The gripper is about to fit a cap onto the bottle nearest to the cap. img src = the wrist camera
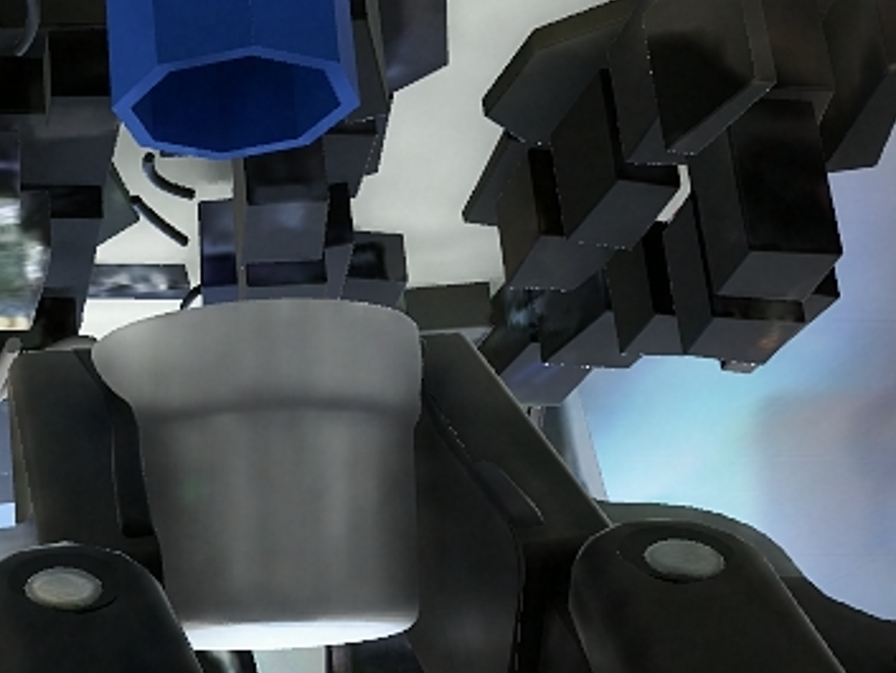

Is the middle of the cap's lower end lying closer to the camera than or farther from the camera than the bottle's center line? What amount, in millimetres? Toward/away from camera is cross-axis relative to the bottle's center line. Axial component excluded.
closer, 0.1 mm

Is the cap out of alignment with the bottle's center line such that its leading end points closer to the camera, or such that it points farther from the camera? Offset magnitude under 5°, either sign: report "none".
closer
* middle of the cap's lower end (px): (252, 340)
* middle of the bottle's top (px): (236, 106)
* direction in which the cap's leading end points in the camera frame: [-0.04, -0.96, 0.26]

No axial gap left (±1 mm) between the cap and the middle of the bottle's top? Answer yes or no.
no
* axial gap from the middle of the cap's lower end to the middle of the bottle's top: 20.6 mm
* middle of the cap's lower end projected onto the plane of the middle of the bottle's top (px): (234, 105)
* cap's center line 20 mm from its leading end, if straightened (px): (272, 590)
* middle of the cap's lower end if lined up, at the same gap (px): (254, 340)
